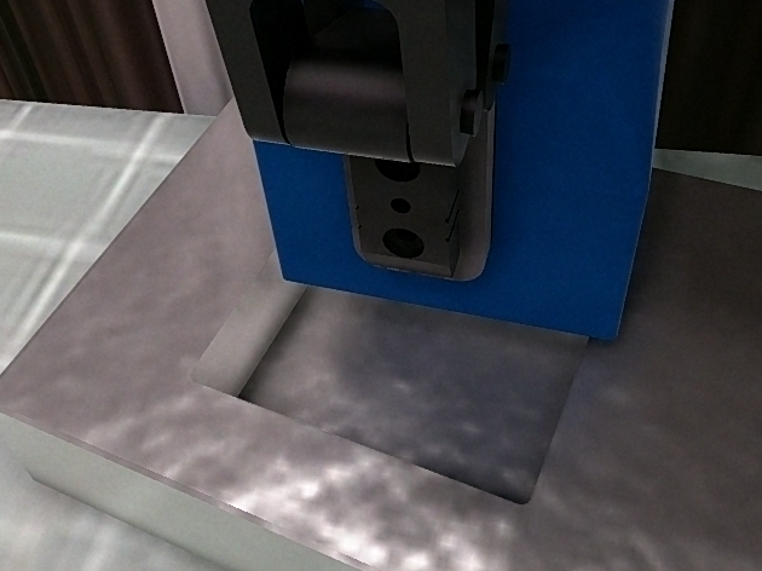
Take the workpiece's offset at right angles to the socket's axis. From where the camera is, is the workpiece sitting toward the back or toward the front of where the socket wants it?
back
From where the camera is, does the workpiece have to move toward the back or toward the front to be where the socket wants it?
front
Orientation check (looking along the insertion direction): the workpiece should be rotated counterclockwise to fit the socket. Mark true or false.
False
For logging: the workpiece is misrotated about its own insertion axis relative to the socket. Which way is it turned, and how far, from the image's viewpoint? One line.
counterclockwise 8 degrees
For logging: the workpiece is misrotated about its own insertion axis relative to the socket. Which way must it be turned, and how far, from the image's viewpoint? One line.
clockwise 8 degrees
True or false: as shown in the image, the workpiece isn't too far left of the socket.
True
